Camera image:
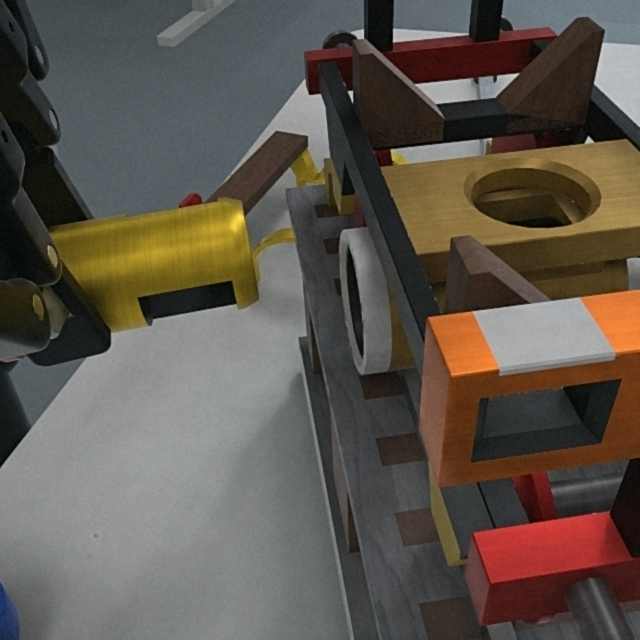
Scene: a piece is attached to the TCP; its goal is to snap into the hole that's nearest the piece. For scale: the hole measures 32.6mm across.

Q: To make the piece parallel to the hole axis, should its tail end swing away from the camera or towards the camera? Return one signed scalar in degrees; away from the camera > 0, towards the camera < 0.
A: +1

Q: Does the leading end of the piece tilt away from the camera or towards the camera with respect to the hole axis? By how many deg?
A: Away, 1°

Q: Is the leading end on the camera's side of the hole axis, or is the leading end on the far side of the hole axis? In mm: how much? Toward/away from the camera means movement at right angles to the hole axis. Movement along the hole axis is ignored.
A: Hard to tell from this view: somewhere between 2.0 mm to the camera's side and 8.0 mm to the far side. I'd look again from closer, or from another side.

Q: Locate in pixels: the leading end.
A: [250, 250]

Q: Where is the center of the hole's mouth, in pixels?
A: [352, 301]

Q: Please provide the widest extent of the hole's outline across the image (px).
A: 124 px

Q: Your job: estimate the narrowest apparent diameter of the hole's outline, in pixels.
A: 15 px

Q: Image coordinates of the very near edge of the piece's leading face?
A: [250, 248]

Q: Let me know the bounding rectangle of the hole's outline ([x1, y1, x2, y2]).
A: [341, 240, 364, 362]

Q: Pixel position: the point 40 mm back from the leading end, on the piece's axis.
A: [109, 275]

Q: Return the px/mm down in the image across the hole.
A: 3.5

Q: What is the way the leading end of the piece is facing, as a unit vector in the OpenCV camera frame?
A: [0.98, -0.18, 0.09]

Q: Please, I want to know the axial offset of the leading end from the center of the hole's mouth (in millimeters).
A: 26.3 mm

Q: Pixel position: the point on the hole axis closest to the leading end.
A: [259, 314]

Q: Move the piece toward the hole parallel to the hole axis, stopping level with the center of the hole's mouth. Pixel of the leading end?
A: [341, 238]

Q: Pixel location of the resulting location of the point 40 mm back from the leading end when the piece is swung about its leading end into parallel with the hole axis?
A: [108, 269]
